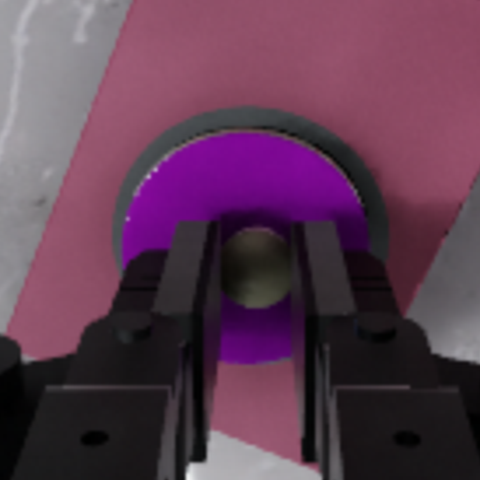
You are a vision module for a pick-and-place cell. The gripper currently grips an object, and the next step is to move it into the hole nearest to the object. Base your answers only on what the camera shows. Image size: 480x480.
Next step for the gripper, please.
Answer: Swing the object's rear end 3° to the left, pivoting on its leading end. Shift the object 1 mm further from the camera. Then push it straight in.
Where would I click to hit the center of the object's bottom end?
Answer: (246, 245)
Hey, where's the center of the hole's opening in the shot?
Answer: (249, 240)
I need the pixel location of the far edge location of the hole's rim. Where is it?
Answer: (229, 347)
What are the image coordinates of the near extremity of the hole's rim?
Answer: (271, 126)
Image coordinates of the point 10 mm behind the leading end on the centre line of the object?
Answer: (244, 267)
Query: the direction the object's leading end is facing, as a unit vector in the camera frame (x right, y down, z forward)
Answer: [-0.01, -0.29, 0.96]
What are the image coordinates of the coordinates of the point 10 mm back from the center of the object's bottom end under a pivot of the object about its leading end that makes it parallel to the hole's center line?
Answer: (241, 268)
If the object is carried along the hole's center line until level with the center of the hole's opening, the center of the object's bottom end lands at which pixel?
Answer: (248, 234)
